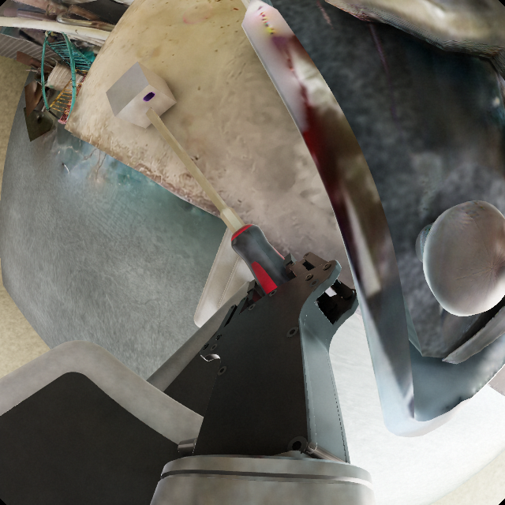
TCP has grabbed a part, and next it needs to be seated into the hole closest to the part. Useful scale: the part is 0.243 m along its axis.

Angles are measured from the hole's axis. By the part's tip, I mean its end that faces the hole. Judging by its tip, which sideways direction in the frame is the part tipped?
Left

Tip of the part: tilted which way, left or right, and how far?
8° to the left

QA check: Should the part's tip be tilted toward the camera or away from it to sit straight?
The tip should be tilted 2° toward the camera.

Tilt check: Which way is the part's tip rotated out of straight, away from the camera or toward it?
The tip is rotated 2° away from the camera.

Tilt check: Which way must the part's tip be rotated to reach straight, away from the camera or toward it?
The tip must be rotated 2° toward the camera.

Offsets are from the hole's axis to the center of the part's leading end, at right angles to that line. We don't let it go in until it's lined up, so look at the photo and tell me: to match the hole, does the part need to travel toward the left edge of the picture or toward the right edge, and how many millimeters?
Toward the right edge, 6 mm
